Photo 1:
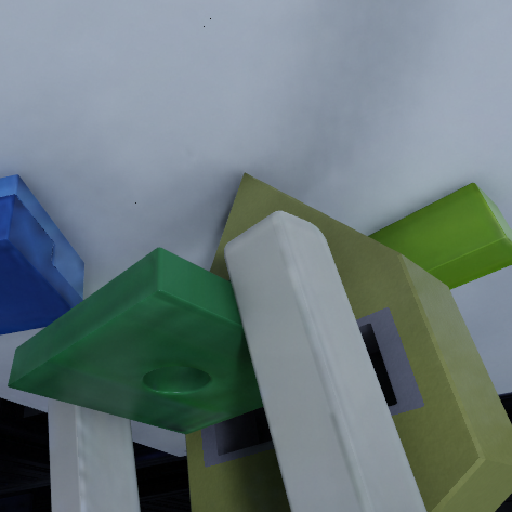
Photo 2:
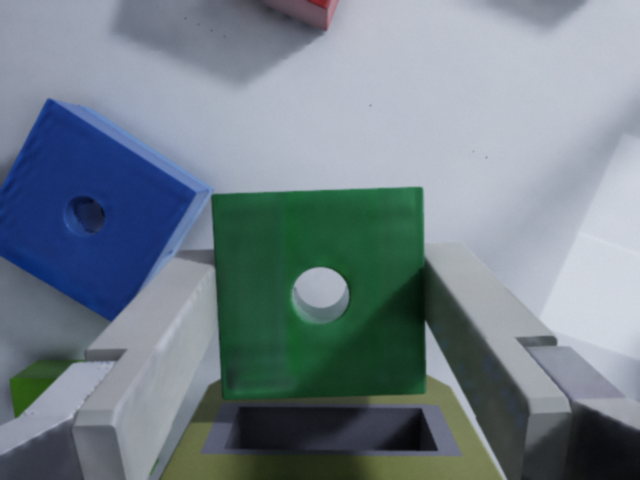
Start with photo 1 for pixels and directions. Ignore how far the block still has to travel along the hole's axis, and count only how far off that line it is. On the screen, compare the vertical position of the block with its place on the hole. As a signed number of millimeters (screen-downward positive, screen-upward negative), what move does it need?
+2.9 mm

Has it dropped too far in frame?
No

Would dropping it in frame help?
Yes

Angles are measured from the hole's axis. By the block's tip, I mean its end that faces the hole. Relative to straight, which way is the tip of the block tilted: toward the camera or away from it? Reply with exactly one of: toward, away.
toward

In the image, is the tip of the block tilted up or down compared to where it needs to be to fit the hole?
down

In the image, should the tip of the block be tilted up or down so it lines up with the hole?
up

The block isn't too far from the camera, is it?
Yes, it is.

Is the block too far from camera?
Yes
